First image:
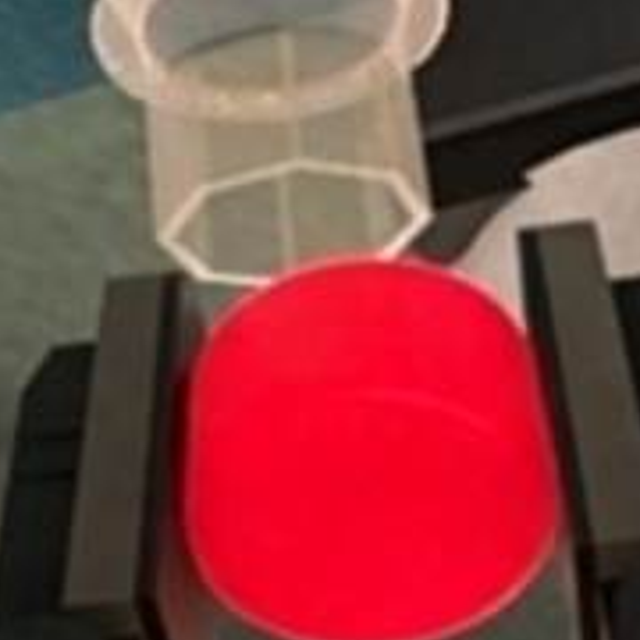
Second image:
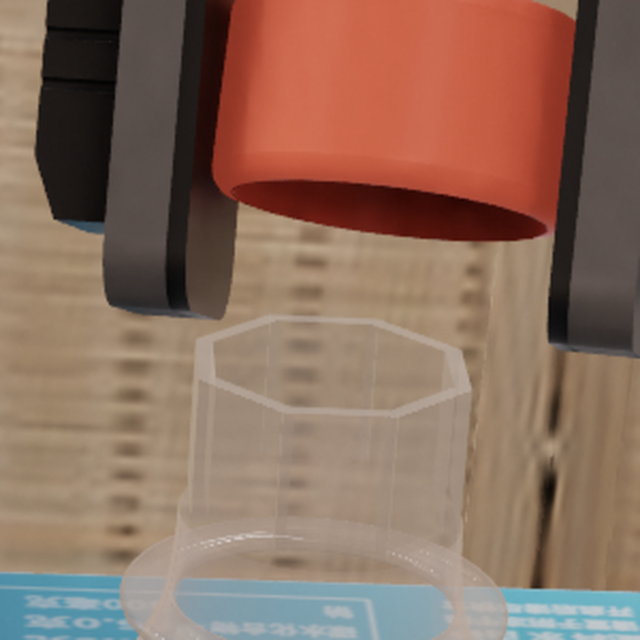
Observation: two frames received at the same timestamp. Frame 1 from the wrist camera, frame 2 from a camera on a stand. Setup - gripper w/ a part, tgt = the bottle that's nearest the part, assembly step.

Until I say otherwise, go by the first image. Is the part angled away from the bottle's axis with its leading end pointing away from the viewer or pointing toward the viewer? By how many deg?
away, 27°

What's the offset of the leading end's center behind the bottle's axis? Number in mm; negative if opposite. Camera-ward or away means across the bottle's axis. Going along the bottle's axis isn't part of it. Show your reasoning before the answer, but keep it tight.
The first image: leading end at [365, 388], bottle at [295, 227]
The second image: leading end at [389, 211], bottle at [332, 363]
Let g be the gap along the axis, d the offset away from the first image's camera, and s the offset to the right in the first image
s ≈ 4.2 mm
In the first image it looks 14.2 mm out along the axis: 0.89 g + 0.46 d - 0.01 s = 14.2
In the second image it looks 12.5 mm out along the axis: 0.93 g - 0.35 d - 0.07 s = 12.5
Solving: g = 14.7 mm, d = 2.5 mm
Answer: 2.5

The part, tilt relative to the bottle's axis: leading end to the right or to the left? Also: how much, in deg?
right, 3°

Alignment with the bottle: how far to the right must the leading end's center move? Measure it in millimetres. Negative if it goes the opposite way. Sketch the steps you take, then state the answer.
Leading end at [365, 388], bottle at [295, 227]
Gap along the axis ≈ 14.7 mm
Pushed straight on, it lands at [345, 235]
Its miss has a component of 47.9 px to the right
Scale that way ≈ 11.39 px/mm
Offset = 47.9 / 11.39 = 4.2 mm
Answer: -4.2
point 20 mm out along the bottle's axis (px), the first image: [320, 442]
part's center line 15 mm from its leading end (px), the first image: [374, 513]
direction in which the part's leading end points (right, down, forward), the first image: [-0.08, -0.55, 0.83]
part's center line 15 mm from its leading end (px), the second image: [411, 30]
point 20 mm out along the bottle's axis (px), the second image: [350, 133]
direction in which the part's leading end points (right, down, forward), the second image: [-0.13, 0.98, -0.13]
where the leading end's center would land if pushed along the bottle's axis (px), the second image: [375, 381]
